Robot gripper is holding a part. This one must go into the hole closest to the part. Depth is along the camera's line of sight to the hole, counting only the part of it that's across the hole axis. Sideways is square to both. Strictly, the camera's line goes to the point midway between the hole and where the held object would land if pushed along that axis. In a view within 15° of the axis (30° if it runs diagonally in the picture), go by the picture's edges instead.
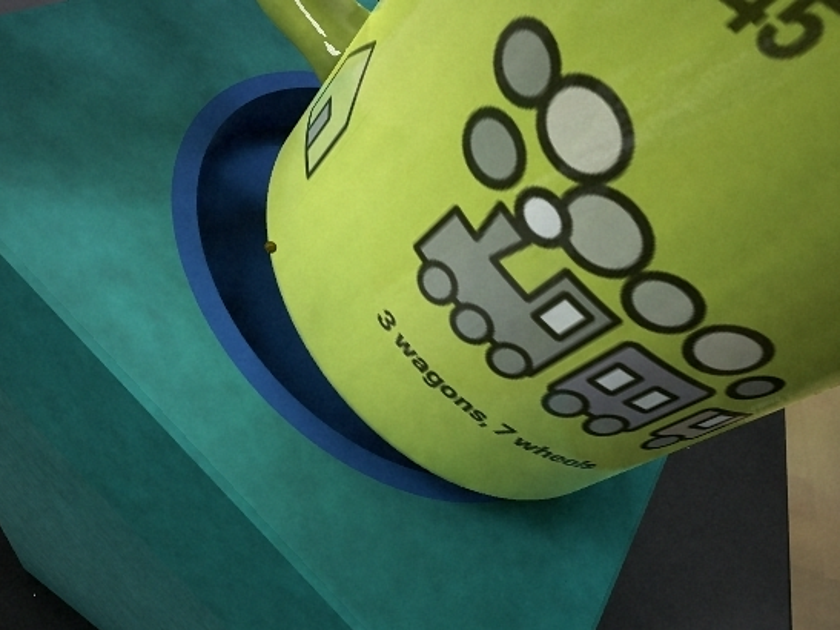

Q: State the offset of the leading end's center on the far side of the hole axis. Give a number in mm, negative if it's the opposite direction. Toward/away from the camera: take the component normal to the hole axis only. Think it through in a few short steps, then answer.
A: Leading end at (465, 286), hole at (413, 264)
Gap along the axis ≈ 4.7 mm
Pushed straight in, it lands at (450, 299)
Its miss has a component of 2.7 px to the far side
Scale that way ≈ 3.26 px/mm
Offset = 2.7 / 3.26 = 0.8 mm
Answer: 0.8
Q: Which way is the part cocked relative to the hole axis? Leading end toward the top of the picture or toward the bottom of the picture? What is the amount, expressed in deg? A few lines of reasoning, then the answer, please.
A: Leading end at (465, 286)
50 mm back along its center line: (690, 104)
If it were straight, that would be at (685, 95)
The difference has a component of 9.6 px toward the bottom of the picture
At about 7.19 px/mm, that's 9.6 / 7.19 = 1.3 mm
Its back end leans asin(1.3 / 50) = 1° that way, so its leading end points toward the top of the picture
Answer: 1 deg up
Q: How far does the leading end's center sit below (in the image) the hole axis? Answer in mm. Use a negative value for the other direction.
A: 9.8
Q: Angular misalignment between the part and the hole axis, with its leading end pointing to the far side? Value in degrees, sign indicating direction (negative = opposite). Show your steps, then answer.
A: If it were straight, the part would be seen about 53° from end-on
It's seen about 52° from end-on
Its back end leans 53 - 52 = 1° to the near side, so its leading end points to the far side
Answer: 1
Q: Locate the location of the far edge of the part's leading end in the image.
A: (547, 205)
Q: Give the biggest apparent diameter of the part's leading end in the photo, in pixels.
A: 451
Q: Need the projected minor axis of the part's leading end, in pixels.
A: 284
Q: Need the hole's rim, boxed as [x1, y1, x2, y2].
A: [196, 87, 581, 478]
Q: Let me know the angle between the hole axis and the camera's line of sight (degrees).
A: 52
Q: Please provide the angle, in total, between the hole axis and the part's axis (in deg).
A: 2
